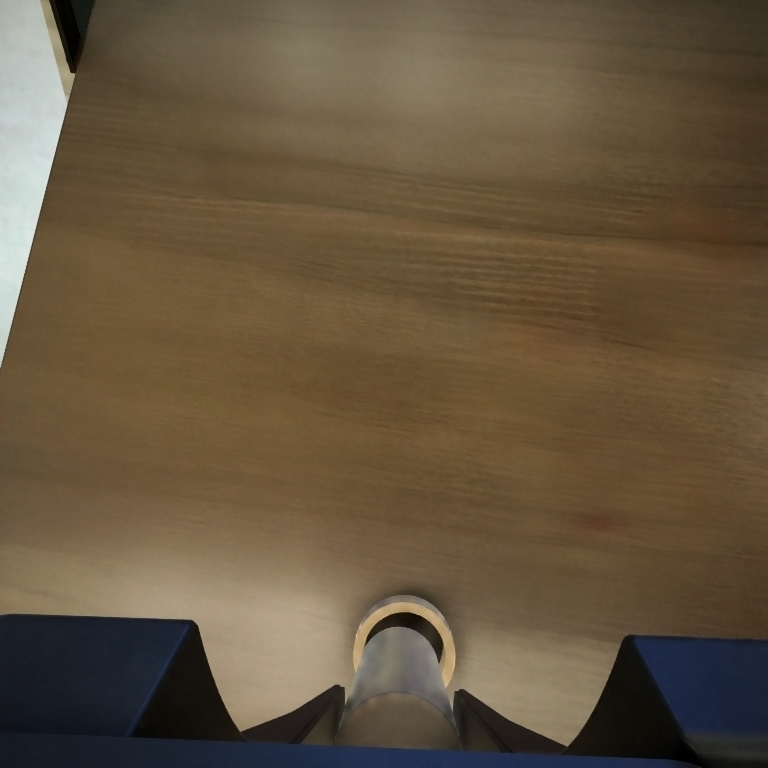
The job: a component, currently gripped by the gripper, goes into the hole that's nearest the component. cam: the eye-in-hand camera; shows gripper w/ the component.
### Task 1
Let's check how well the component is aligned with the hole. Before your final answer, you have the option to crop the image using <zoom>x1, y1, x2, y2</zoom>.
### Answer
<zoom>260, 498, 530, 768</zoom>
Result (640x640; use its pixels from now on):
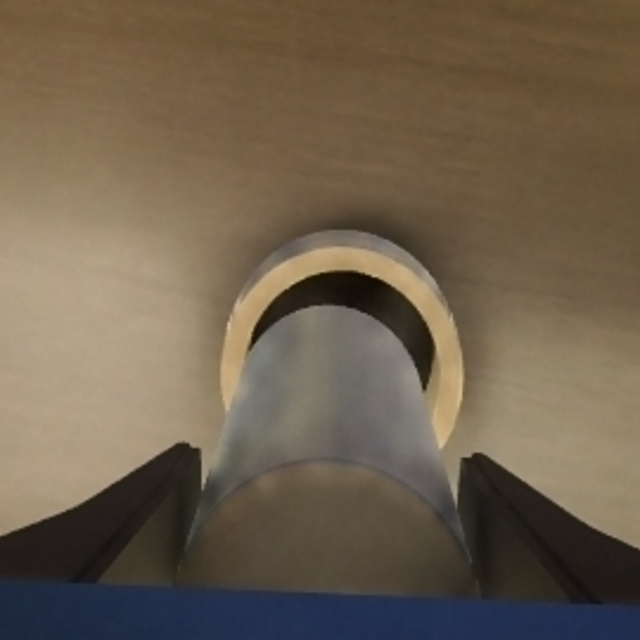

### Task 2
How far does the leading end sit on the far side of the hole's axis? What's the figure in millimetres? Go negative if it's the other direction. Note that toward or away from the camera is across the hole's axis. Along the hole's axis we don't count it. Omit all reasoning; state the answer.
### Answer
0.4

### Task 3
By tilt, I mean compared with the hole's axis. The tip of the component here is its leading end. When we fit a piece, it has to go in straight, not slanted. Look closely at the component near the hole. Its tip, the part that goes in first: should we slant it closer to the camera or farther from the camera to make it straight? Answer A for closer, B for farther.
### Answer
A

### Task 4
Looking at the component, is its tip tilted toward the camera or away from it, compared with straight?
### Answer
away
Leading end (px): (329, 405)
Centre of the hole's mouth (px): (341, 373)
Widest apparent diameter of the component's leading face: 205 px
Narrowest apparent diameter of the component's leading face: 187 px
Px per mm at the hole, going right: 6.0
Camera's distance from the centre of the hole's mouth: 24.7 cm
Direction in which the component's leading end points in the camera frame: [0.03, 0.25, 0.97]
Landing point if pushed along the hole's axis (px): (329, 376)
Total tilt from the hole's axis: 5 deg
